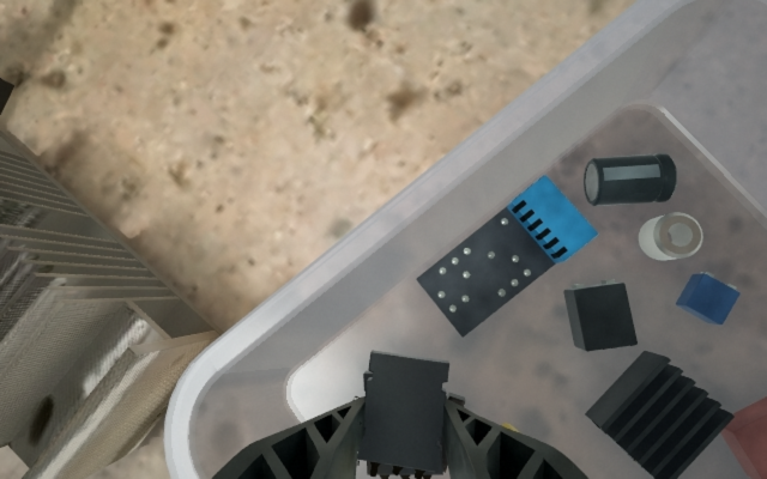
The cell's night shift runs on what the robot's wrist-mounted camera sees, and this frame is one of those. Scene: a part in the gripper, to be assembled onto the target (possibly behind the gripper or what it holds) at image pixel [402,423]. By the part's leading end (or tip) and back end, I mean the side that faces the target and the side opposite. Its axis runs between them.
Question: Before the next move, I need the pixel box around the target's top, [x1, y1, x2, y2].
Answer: [362, 371, 443, 475]
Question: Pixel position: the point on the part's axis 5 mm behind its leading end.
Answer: [403, 411]
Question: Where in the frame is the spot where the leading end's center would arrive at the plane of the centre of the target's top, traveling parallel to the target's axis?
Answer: [404, 403]
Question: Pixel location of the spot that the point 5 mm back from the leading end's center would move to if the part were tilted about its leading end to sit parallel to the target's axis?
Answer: [402, 411]
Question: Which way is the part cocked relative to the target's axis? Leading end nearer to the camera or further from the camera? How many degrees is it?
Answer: further, 1°
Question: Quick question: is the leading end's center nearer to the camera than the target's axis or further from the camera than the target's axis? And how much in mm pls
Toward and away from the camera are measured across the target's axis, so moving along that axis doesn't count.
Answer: nearer, 5 mm
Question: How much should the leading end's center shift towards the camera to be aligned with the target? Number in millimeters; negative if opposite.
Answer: -5
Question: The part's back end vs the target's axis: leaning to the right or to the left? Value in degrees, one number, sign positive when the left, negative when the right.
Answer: -1
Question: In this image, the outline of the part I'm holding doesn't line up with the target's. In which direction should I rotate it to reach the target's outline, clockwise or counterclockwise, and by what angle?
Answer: Counterclockwise, 10°.
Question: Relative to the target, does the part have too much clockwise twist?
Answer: Yes.
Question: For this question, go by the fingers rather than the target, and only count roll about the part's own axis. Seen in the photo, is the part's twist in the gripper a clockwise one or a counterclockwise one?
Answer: It's a clockwise twist.
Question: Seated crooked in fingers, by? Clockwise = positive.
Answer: +7°
